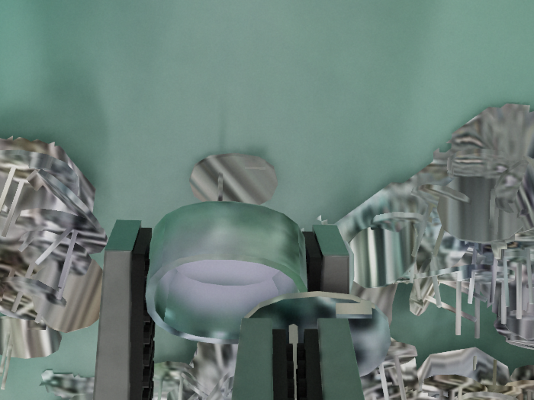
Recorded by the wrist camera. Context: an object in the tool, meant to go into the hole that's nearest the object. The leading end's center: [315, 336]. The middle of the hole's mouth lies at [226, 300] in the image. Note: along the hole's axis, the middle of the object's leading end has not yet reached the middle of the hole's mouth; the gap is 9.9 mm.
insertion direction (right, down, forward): [-0.04, -0.68, 0.73]
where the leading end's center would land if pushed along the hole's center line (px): [312, 288]
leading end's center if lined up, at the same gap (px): [225, 348]
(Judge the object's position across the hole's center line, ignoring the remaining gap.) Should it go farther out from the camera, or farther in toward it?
Farther out from the camera, 2.5 mm.
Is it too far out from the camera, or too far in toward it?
Too far in toward the camera, 2.5 mm.
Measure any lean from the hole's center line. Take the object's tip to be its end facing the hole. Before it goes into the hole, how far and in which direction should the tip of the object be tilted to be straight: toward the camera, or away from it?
5.3° toward the camera
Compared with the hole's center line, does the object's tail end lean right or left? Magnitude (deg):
left, 0.8°
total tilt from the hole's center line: 5.3°
